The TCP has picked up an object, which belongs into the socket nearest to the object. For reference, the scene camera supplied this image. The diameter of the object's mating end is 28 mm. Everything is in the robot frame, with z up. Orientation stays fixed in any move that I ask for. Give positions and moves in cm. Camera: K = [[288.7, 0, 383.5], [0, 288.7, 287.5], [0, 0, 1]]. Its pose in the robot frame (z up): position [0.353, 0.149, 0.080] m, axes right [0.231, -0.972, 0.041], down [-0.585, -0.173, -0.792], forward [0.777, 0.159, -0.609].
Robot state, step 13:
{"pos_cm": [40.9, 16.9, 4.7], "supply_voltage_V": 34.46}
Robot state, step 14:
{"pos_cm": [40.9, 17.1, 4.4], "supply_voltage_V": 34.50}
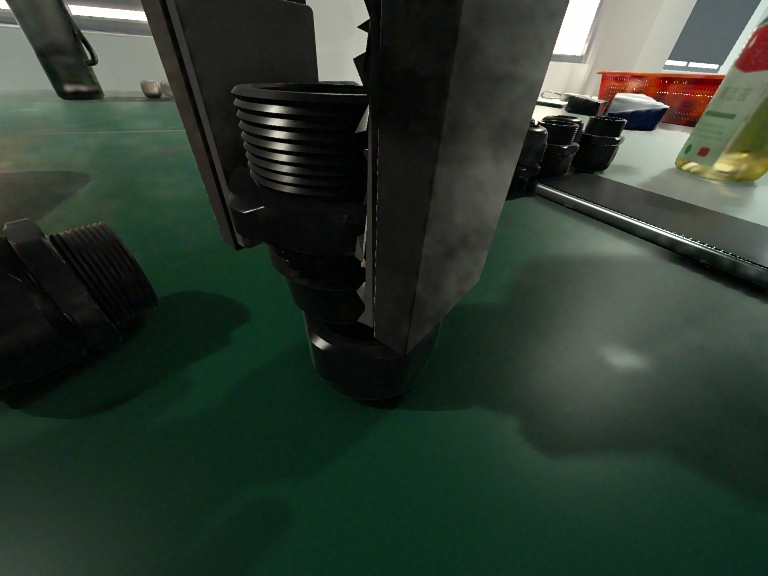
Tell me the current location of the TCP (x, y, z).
[40.9, 17.1, 4.4]
